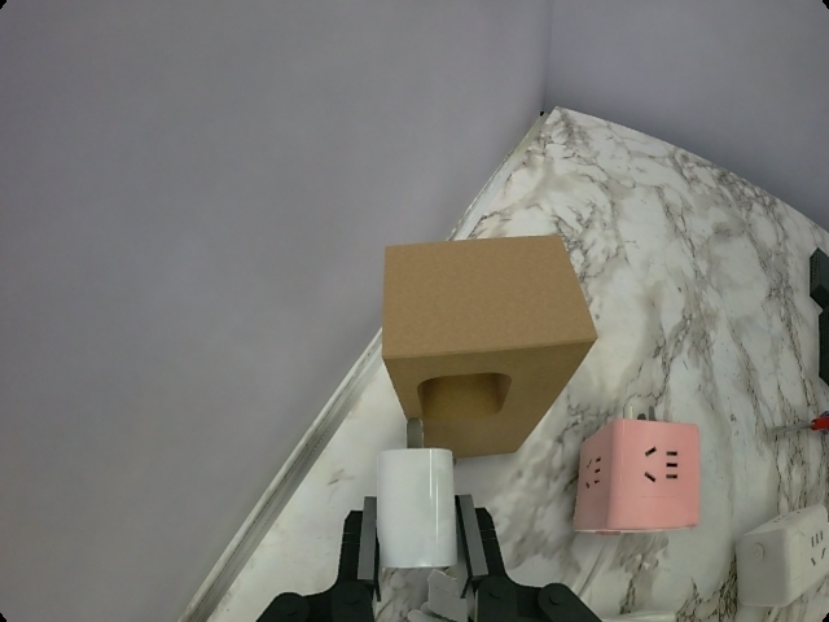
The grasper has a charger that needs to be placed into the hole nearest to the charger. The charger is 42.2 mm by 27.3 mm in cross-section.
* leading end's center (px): (415,422)
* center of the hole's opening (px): (463,400)
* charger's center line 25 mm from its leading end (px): (416,481)
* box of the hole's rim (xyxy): [416, 372, 511, 420]
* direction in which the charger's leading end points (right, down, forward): [-0.02, -0.82, 0.58]
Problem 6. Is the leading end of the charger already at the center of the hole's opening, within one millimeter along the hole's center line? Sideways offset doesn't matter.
yes
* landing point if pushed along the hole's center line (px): (415,421)
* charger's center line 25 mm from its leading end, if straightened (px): (417,481)
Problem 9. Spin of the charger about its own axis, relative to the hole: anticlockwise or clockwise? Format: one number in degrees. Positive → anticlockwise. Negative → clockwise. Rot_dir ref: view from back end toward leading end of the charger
-3
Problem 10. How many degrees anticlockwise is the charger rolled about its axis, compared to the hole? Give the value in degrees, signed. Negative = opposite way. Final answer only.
-3
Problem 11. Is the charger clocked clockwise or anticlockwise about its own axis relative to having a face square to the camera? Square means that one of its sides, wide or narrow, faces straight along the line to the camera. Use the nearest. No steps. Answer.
anticlockwise
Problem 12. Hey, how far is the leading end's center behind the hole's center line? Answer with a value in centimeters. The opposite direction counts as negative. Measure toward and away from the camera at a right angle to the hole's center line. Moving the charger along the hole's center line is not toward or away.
2.21
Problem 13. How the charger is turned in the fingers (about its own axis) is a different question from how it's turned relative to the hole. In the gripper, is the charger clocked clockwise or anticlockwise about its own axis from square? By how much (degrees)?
5° anticlockwise
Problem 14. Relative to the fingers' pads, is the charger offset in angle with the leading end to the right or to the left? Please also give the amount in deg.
0°
